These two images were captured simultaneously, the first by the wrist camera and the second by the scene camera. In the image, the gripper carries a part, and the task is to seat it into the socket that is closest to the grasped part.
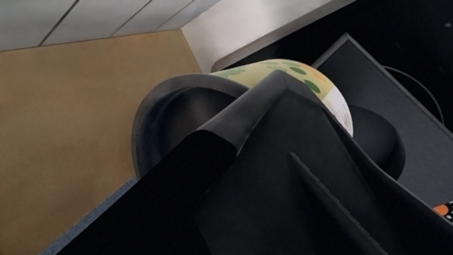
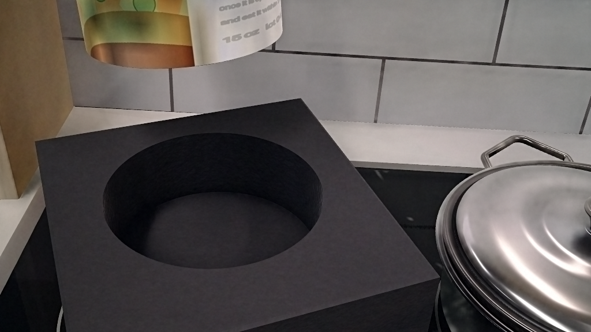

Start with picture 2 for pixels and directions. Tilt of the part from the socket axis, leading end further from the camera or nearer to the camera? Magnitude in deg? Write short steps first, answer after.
Leading end at (185, 36)
10 mm back along its center line: (181, 5)
If it were straight, that would be at (184, 7)
The difference has a component of 1.9 px further from the camera
At about 1.25 px/mm, that's 1.9 / 1.25 = 1.5 mm
Its rear end leans asin(1.5 / 10) = 9° that way, so its leading end points nearer to the camera
Answer: Nearer, 9°
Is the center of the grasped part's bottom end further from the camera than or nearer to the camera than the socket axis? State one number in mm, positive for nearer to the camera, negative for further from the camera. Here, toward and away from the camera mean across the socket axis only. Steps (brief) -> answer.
Picture 2: leading end at (185, 36), socket at (214, 192)
Picture 1: leading end at (276, 128), socket at (335, 157)
Let g be the gap along the axis, d the offset away from picture 2's camera, and s the offset to the right in picture 2
s ≈ -6.9 mm
In picture 2 it looks 51.1 mm out along the axis: 0.79 g + 0.61 d + 0.01 s = 51.1
In picture 1 it looks -11.5 mm out along the axis: 0.52 g - 0.76 d - 0.39 s = -11.5
Solving: g = 32.9 mm, d = 41.2 mm
Answer: -41.2
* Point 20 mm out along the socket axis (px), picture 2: (212, 137)
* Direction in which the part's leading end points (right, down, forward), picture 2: [0.05, 0.88, 0.46]
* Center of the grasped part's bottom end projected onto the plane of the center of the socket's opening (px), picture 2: (190, 121)
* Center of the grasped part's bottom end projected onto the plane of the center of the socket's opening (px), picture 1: (288, 105)
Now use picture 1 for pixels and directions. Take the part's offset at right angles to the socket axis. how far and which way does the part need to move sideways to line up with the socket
31.4 mm right
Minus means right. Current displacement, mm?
31.4 mm
